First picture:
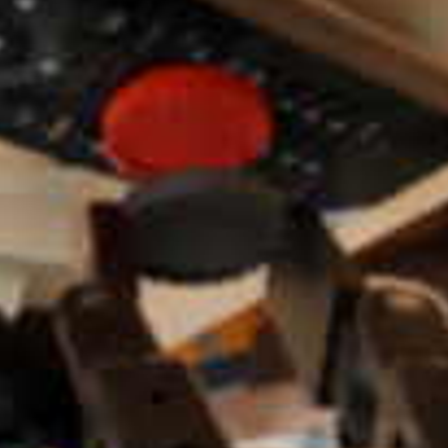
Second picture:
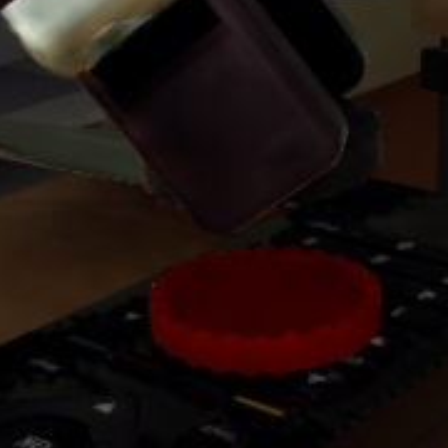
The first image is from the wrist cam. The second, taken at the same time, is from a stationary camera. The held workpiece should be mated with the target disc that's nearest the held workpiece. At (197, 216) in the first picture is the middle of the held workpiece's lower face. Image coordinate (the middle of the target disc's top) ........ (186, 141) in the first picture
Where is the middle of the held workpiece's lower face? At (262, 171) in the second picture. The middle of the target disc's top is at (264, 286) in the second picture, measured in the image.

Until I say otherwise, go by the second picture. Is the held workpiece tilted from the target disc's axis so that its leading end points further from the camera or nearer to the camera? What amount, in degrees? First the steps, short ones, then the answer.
Leading end at (262, 171)
10 mm back along its center line: (255, 101)
If it were straight, that would be at (260, 100)
The difference has a component of 0.4 px nearer to the camera
At about 2.01 px/mm, that's 0.4 / 2.01 = 0.2 mm
Its rear end leans asin(0.2 / 10) = 1° that way, so its leading end points further from the camera
Answer: further, 1 degree
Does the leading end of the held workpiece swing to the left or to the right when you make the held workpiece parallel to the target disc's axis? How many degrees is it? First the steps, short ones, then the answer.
Leading end at (262, 171)
10 mm back along its center line: (255, 101)
If it were straight, that would be at (260, 100)
The difference has a component of 5.3 px to the left
At about 7.45 px/mm, that's 5.3 / 7.45 = 0.7 mm
Its rear end leans asin(0.7 / 10) = 4° that way, so its leading end points to the right
Answer: left, 4 degrees
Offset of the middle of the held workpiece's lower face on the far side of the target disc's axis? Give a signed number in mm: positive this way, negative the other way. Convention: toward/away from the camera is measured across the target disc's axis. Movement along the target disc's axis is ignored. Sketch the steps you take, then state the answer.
The second picture: leading end at (262, 171), target disc at (264, 286)
The first picture: leading end at (197, 216), target disc at (186, 141)
Let g be the gap along the axis, d the offset away from the second picture's camera, and s the offset to the right in the second picture
s ≈ 0.2 mm
In the second picture it looks 15.9 mm out along the axis: 0.92 g + 0.4 d = 15.9
In the first picture it looks 0.3 mm across the axis (right is positive): 1.0 d - 0.05 s = 0.3
Solving: g = 17.1 mm, d = 0.3 mm
Answer: +0.3
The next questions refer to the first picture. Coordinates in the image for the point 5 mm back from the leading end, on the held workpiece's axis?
(199, 239)
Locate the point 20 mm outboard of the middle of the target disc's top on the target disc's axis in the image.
(197, 229)
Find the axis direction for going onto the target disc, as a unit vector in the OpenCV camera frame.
[-0.02, -0.87, 0.49]
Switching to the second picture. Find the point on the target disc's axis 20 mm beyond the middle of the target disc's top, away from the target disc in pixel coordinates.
(260, 152)
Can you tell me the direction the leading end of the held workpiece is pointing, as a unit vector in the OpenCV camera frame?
[0.10, 0.89, 0.44]
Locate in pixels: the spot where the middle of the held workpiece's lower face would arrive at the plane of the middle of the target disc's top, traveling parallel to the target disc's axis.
(266, 285)
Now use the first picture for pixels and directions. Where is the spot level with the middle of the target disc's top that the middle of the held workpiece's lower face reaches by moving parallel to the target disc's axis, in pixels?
(188, 142)
